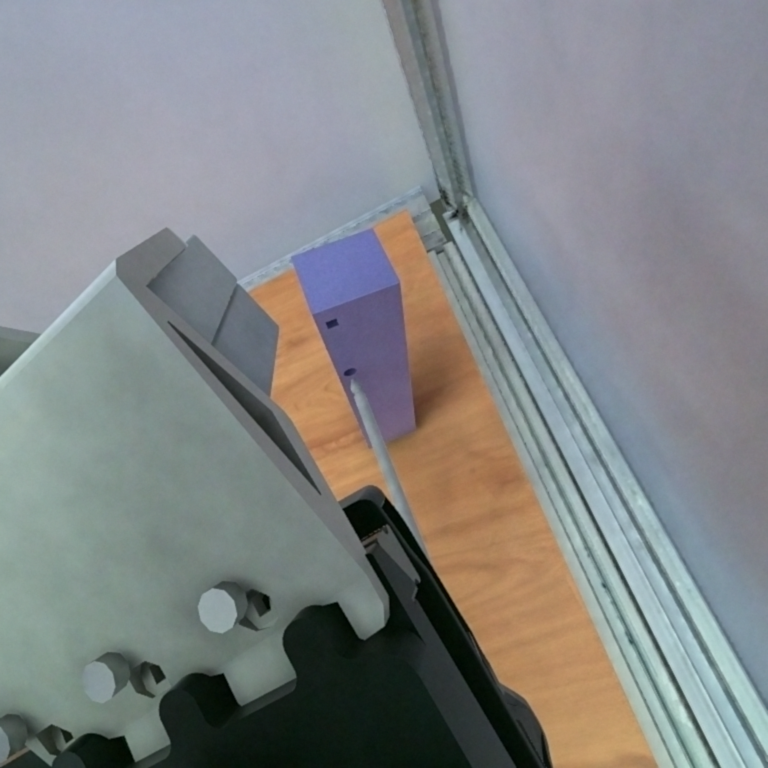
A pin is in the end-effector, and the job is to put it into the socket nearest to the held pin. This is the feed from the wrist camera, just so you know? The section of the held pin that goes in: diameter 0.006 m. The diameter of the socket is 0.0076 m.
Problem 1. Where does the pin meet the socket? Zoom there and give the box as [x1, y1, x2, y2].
[310, 340, 410, 440]
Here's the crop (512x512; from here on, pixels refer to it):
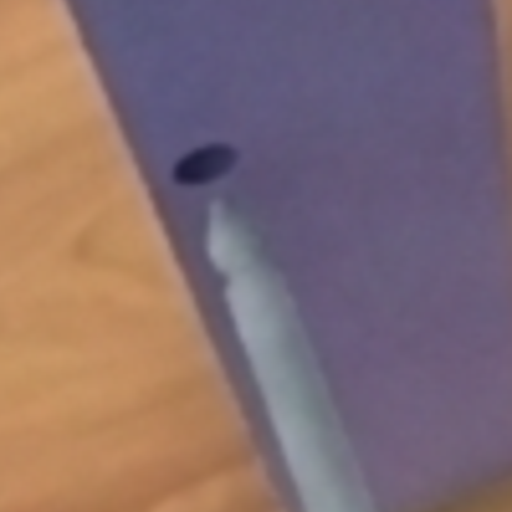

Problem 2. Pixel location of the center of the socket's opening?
(205, 165)

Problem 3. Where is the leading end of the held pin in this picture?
(222, 202)

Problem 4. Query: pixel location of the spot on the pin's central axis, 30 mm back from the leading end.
(308, 428)

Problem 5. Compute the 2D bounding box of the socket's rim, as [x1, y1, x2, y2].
[171, 144, 239, 186]

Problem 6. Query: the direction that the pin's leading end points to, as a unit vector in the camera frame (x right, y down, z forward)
[-0.32, -0.74, 0.59]

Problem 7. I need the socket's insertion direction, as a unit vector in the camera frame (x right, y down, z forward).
[-0.35, -0.82, 0.46]

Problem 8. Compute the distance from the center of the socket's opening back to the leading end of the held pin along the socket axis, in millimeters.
4.9 mm

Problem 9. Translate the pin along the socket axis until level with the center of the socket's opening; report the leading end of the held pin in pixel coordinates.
(207, 165)

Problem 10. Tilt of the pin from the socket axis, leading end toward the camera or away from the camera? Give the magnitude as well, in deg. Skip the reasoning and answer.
Away, 9 deg

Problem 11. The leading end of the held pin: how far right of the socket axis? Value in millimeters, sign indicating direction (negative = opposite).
0.2
